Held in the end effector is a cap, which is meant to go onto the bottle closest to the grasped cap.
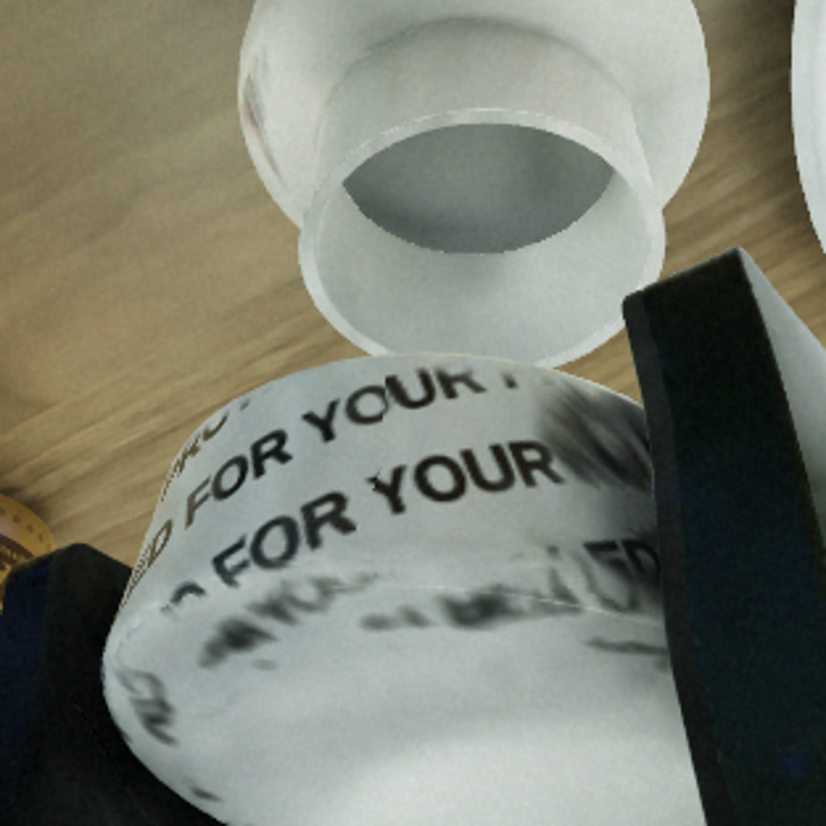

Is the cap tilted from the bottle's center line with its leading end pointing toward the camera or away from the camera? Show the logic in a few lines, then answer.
If it were straight, the cap would be seen about 56° from end-on
It's seen about 51° from end-on
Its rear end leans 56 - 51 = 5° toward the camera, so its leading end points away from the camera
Answer: away
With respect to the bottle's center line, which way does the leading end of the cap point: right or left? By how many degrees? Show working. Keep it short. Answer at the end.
Leading end at (460, 548)
10 mm back along its center line: (449, 675)
If it were straight, that would be at (465, 683)
The difference has a component of 14.9 px left
At about 16.7 px/mm, that's 14.9 / 16.7 = 0.9 mm
Its rear end leans asin(0.9 / 10) = 5° that way, so its leading end points right
Answer: right, 5°
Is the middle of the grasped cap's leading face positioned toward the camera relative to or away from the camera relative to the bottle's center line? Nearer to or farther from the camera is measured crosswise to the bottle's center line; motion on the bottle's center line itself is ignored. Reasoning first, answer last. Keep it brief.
Leading end at (460, 548), bottle at (483, 258)
Gap along the axis ≈ 29.9 mm
Pushed straight on, it lands at (452, 242)
Its miss has a component of 17.4 px toward the camera
Scale that way ≈ 8.88 px/mm
Offset = 17.4 / 8.88 = 2.0 mm
Answer: toward
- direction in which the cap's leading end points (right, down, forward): [0.06, -0.52, 0.85]
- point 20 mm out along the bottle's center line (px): (493, 447)
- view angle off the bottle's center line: 43°
